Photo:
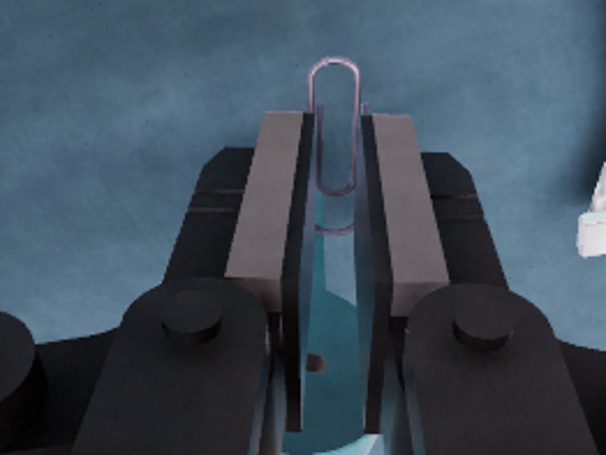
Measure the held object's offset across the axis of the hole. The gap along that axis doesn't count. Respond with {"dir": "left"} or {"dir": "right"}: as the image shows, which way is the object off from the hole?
{"dir": "right"}
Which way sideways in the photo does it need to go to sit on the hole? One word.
left
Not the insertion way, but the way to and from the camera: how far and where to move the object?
5.8 mm closer to the camera
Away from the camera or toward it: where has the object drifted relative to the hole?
Away from it
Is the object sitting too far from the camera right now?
Yes
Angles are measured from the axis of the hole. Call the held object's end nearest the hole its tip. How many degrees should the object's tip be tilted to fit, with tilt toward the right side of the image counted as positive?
-11.6°
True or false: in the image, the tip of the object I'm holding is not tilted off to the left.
True
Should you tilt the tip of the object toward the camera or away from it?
away
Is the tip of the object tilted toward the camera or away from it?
toward
